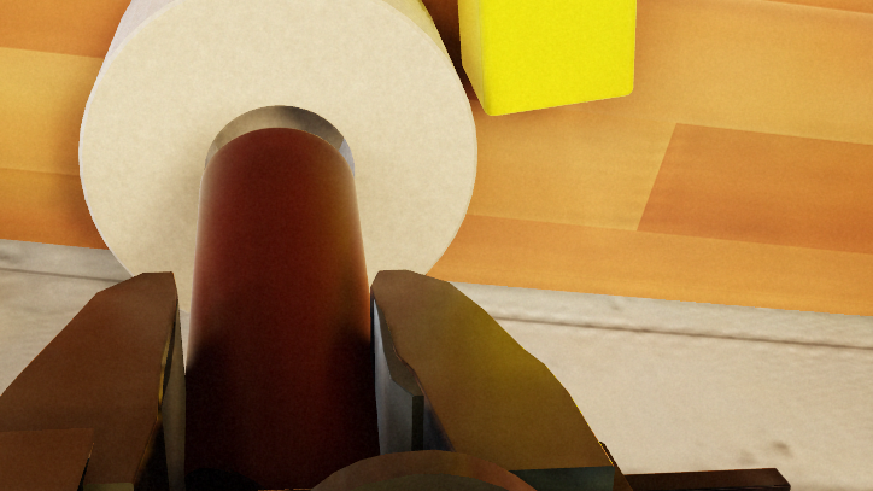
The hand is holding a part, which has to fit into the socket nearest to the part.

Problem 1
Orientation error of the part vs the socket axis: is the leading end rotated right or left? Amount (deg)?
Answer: 0°
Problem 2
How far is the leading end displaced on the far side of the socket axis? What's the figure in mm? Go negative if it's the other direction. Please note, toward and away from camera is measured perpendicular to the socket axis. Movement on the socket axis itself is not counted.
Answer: -7.0
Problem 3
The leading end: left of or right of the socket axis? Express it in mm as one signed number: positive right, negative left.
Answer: -0.4
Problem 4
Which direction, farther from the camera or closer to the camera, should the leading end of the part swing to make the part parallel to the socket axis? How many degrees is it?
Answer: farther, 8°
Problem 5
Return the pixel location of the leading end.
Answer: (277, 191)
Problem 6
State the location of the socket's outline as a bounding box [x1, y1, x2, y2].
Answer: [204, 105, 354, 239]
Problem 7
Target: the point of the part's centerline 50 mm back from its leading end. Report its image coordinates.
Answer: (284, 416)
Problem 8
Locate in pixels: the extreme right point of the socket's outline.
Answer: (355, 174)
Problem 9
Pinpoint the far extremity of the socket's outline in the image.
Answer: (280, 240)
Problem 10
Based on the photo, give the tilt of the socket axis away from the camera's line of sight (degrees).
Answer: 27°
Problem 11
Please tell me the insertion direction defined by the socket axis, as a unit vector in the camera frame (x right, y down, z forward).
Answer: [-0.04, -0.54, 0.84]
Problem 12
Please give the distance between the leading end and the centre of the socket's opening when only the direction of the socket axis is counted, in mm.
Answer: 19.6 mm
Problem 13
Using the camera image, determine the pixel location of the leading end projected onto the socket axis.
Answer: (280, 226)
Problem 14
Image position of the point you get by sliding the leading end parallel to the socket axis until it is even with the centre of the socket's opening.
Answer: (277, 142)
